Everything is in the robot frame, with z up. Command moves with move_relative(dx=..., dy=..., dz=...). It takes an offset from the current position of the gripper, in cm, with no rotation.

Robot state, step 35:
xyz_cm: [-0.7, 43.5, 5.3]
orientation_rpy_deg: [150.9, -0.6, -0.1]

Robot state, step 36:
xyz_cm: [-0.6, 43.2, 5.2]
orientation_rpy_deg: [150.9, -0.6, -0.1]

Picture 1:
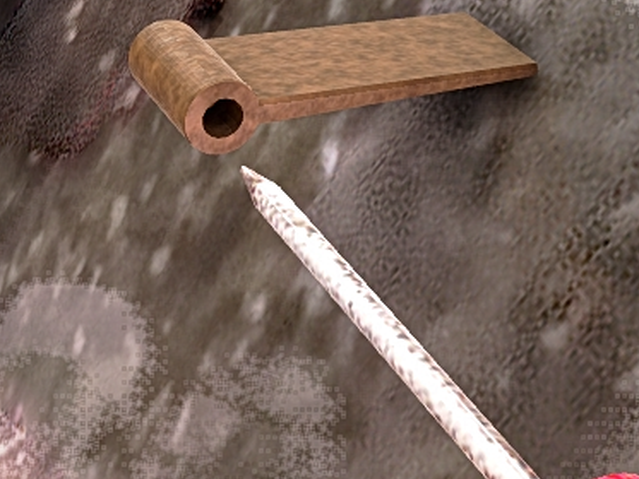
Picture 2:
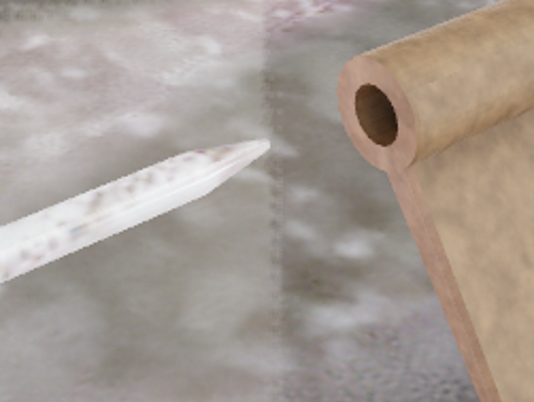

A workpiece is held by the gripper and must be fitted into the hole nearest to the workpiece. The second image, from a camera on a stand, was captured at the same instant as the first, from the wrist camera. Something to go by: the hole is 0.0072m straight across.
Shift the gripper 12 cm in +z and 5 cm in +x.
move_relative(dx=5.0, dy=0.0, dz=12.0)
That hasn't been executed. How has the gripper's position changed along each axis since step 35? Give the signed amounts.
[0.1, -0.3, -0.1]
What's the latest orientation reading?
[150.9, -0.6, -0.1]
